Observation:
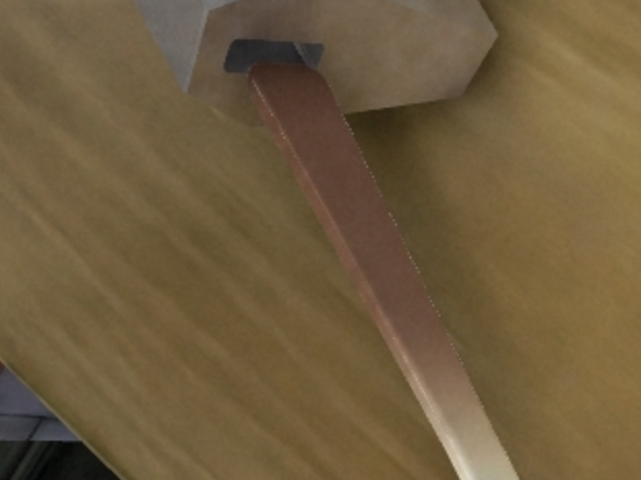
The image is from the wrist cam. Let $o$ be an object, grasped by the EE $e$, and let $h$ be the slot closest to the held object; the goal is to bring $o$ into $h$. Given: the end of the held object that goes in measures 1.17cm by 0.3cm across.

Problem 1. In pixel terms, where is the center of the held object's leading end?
(279, 68)

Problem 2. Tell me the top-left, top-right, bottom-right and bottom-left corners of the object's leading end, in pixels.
(245, 57), (317, 62), (310, 79), (239, 74)

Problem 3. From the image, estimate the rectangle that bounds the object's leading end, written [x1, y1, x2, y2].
[239, 57, 317, 79]

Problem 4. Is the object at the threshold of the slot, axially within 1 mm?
yes

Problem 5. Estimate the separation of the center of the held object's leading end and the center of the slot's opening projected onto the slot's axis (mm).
0.5 mm

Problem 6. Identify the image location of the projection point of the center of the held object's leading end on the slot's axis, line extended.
(277, 60)

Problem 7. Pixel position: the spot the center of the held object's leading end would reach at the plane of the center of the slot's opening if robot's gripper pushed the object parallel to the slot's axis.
(277, 65)

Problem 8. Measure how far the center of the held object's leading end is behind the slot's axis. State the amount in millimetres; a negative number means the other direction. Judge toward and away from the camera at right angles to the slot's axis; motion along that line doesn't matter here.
+1.5

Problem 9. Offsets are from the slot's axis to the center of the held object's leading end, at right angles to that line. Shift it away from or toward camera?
Toward

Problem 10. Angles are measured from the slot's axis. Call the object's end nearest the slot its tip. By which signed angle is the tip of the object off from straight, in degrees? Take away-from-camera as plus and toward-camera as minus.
+2°

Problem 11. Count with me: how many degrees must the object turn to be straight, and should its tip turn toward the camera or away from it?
2 degrees, toward the camera.

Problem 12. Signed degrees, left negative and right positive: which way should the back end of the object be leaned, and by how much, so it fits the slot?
+2°
